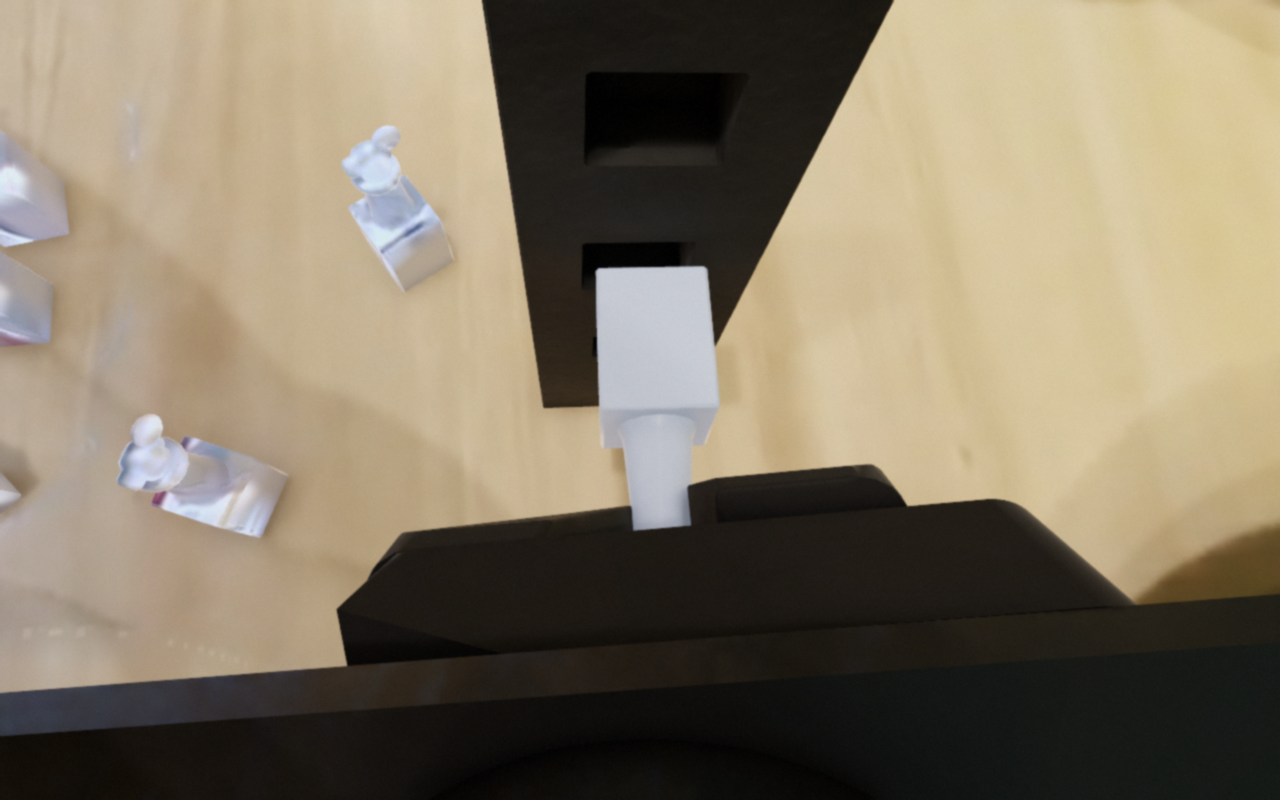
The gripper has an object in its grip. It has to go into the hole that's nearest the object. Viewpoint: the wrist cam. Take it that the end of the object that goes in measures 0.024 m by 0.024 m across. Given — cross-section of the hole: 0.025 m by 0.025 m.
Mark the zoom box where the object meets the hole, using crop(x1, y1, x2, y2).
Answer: crop(370, 160, 850, 640)
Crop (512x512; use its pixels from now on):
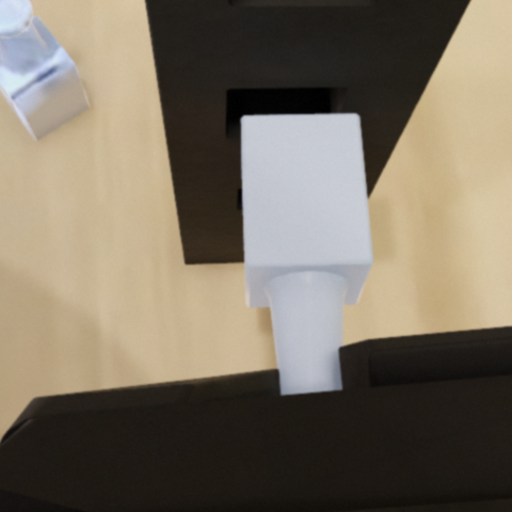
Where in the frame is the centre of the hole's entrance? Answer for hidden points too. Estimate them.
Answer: (283, 114)
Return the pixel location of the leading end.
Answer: (297, 143)
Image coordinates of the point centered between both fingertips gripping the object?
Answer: (313, 391)
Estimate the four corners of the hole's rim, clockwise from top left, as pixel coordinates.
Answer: (226, 88), (348, 87), (332, 136), (225, 138)
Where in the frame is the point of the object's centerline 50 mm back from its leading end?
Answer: (311, 370)
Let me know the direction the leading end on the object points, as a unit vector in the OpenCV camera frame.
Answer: [-0.05, -0.92, 0.39]
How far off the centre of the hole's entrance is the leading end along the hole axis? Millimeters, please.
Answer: 7.7 mm
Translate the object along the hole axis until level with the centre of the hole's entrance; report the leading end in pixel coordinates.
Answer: (295, 110)
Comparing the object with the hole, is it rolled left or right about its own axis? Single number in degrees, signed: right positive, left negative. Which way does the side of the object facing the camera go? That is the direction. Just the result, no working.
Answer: -2
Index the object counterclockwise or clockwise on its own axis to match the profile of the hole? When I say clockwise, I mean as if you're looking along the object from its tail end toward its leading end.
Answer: clockwise
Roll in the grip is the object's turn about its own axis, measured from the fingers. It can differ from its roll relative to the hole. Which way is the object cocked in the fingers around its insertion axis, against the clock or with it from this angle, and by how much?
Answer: With the clock, 8°
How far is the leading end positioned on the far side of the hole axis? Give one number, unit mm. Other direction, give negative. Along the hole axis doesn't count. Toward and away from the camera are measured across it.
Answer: -1.7
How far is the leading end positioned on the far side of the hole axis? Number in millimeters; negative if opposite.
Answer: -1.7
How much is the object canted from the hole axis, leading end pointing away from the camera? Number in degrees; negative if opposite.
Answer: 7
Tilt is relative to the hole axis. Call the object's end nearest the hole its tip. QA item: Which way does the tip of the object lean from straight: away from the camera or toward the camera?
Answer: The tip leans 7° away from the camera.
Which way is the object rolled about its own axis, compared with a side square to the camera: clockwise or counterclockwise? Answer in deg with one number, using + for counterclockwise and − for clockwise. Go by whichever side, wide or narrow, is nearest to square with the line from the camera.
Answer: -5
